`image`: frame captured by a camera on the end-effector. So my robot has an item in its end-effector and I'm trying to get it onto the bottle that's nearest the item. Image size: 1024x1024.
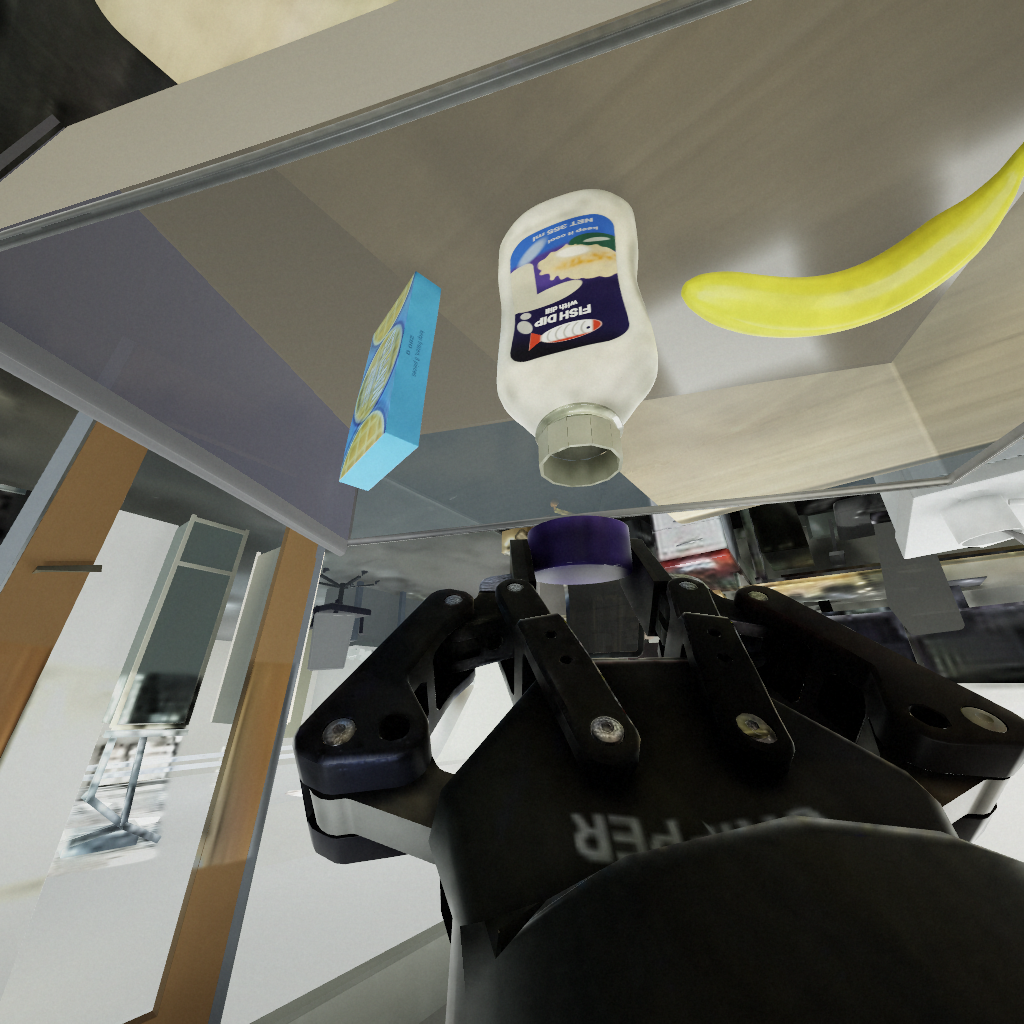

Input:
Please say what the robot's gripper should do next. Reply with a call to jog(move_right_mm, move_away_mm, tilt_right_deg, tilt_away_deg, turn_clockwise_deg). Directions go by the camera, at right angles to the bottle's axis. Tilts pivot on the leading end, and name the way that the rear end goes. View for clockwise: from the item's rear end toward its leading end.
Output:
jog(3.7, 0.7, 0, -5, 0)
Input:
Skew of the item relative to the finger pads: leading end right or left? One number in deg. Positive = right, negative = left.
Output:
0
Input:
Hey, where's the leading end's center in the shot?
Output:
[576, 532]
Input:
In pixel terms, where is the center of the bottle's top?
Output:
[580, 467]
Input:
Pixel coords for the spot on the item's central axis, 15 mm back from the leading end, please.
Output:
[579, 568]
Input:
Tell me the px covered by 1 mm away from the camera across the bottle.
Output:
1.2
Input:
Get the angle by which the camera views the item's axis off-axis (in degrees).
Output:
73°
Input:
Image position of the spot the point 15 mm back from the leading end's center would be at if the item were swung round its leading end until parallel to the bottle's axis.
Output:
[578, 568]
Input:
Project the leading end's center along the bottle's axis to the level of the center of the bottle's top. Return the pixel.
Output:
[572, 467]
